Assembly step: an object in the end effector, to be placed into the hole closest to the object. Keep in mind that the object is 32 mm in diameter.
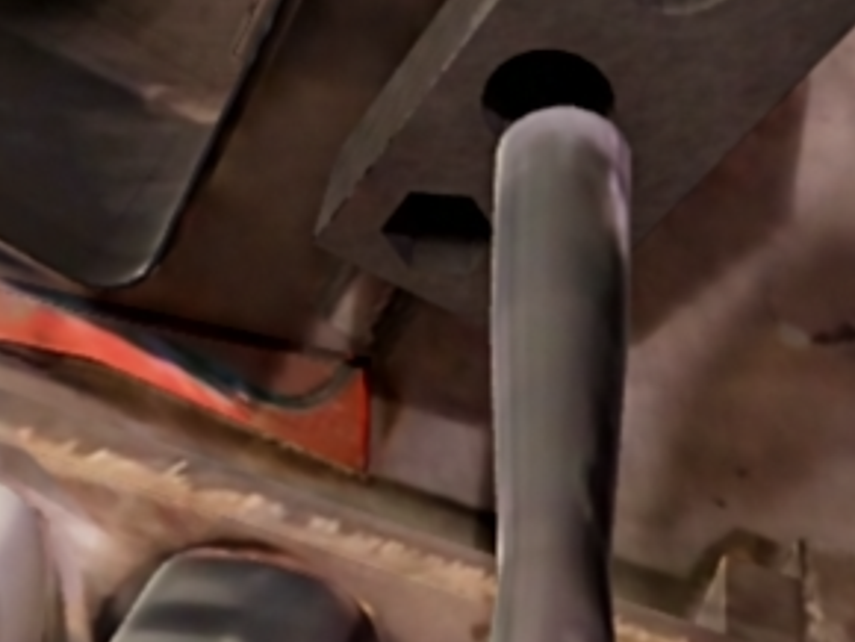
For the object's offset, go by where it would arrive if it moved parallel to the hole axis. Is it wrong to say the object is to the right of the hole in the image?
No
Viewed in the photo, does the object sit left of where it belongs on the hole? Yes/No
No
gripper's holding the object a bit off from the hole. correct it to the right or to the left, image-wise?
to the left
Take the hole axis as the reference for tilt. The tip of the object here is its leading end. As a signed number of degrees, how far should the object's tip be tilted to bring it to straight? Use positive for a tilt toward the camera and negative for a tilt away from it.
-4°
